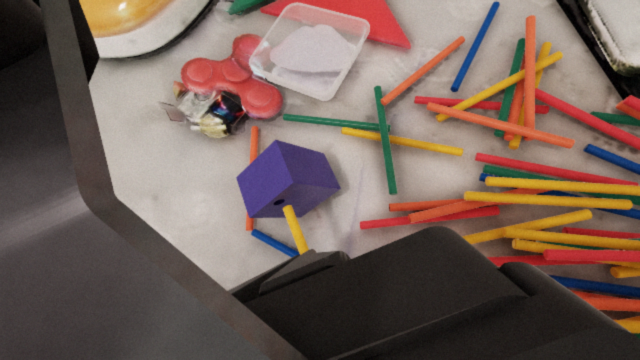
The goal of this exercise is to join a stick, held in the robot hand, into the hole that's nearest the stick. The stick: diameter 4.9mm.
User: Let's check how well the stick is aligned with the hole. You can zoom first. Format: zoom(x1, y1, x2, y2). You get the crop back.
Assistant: zoom(250, 170, 350, 270)
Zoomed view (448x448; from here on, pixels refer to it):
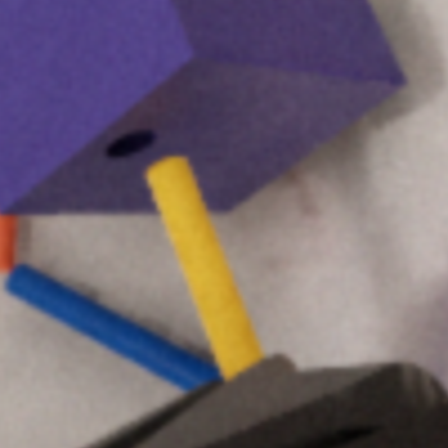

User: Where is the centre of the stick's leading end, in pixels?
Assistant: (165, 164)

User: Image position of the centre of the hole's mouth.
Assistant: (131, 144)

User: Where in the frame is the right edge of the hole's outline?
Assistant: (156, 134)

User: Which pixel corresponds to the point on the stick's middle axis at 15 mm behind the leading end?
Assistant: (213, 288)

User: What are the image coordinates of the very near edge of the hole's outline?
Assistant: (127, 134)

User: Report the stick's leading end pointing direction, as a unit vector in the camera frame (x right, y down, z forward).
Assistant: [-0.38, -0.86, 0.33]

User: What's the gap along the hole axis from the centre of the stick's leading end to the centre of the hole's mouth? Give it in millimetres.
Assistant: 4.5 mm

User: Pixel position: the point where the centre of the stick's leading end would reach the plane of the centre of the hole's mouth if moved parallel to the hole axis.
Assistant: (151, 129)

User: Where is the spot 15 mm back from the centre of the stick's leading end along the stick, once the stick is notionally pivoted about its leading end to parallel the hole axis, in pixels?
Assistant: (212, 286)

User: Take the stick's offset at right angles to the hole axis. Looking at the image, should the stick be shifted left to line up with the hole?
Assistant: Yes

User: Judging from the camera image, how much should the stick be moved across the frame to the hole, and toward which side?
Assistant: 2.7 mm toward the left

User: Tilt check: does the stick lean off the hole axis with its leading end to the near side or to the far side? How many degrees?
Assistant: 4° to the near side

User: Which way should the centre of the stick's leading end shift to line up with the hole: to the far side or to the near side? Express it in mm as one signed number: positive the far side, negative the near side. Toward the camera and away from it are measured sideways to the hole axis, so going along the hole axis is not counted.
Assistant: 1.9

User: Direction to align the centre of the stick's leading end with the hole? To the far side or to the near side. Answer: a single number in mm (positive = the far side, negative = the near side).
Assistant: 1.9
